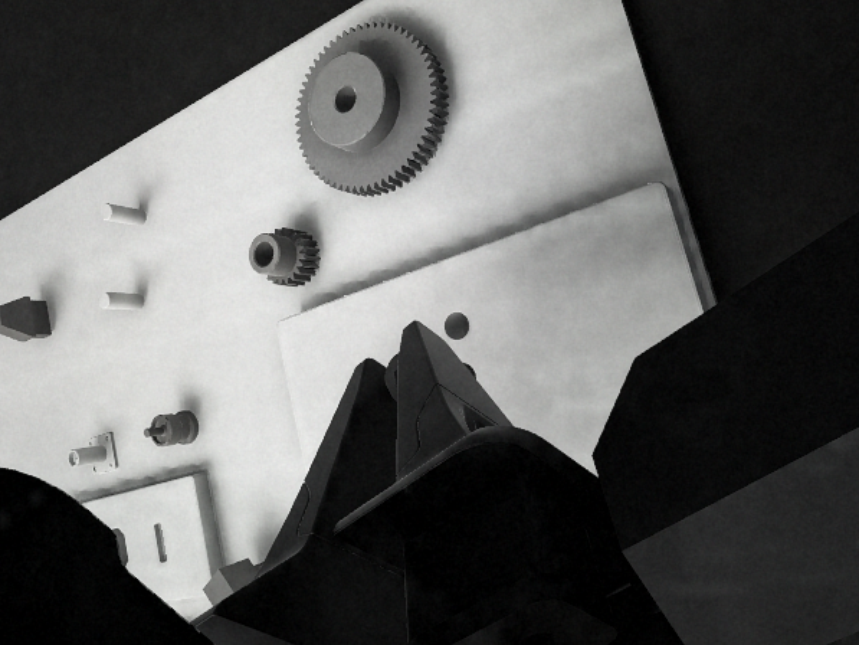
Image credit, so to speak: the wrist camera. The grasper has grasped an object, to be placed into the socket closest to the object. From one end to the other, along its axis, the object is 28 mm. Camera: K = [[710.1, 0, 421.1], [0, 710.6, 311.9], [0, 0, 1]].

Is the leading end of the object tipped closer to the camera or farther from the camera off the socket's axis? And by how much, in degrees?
Unclear from this view: probably between 11 deg closer and 20 deg farther. A closer look or another angle would help.

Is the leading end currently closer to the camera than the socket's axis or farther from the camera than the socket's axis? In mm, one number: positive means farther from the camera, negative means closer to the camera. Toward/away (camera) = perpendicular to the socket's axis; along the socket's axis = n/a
-22

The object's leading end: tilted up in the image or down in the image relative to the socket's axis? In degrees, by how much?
Unclear from this view: probably between 2 deg up and 29 deg down. I'd look again from closer, or from another side.
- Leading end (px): (462, 378)
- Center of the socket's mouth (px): (456, 325)
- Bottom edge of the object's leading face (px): (462, 393)
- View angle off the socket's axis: 27 deg
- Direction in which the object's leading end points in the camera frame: [0.50, 0.09, 0.86]
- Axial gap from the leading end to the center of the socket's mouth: 41 mm
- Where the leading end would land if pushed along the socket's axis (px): (520, 371)
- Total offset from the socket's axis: 27 mm
